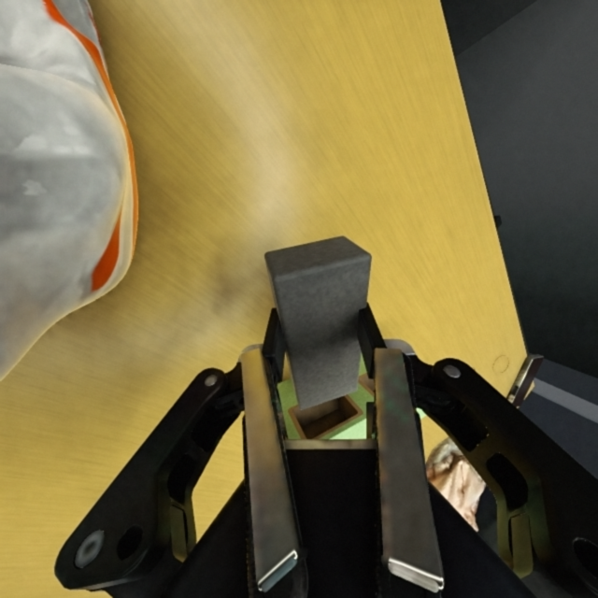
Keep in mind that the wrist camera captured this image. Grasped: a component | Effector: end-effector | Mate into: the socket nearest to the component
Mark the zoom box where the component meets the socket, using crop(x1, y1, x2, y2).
crop(150, 190, 440, 480)
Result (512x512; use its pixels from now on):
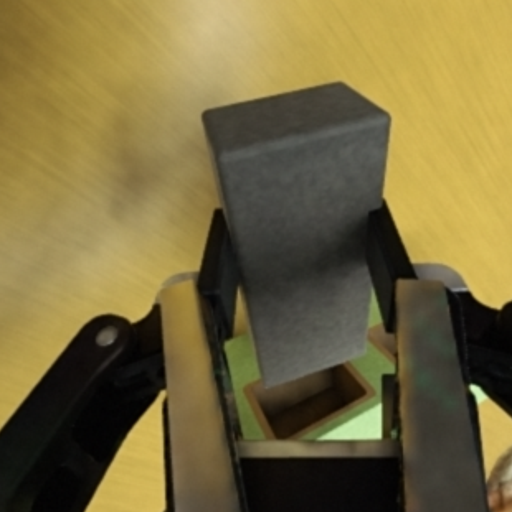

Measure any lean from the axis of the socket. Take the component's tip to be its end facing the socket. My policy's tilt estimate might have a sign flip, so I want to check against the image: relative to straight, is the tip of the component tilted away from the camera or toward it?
The tip is tilted away from the camera.

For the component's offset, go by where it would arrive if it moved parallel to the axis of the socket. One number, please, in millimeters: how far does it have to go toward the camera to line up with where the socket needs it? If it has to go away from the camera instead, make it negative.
+3 mm

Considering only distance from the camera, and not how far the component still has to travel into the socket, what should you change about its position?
Move it closer to the camera

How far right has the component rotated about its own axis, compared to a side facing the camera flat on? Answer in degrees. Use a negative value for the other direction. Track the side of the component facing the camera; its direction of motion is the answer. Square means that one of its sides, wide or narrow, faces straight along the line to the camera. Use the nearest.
+16

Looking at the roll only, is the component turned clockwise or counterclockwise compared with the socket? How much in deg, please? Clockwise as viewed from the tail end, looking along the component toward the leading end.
11° clockwise

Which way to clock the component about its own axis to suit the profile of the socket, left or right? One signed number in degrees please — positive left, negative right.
-11

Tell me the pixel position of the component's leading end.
(304, 342)

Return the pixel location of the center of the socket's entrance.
(307, 390)

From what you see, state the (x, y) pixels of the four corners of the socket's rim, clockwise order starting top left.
(249, 387), (330, 350), (369, 394), (278, 443)

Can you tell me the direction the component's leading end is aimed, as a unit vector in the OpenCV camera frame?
[0.11, 0.80, 0.58]

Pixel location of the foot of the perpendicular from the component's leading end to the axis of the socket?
(304, 347)

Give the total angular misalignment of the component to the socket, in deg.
15
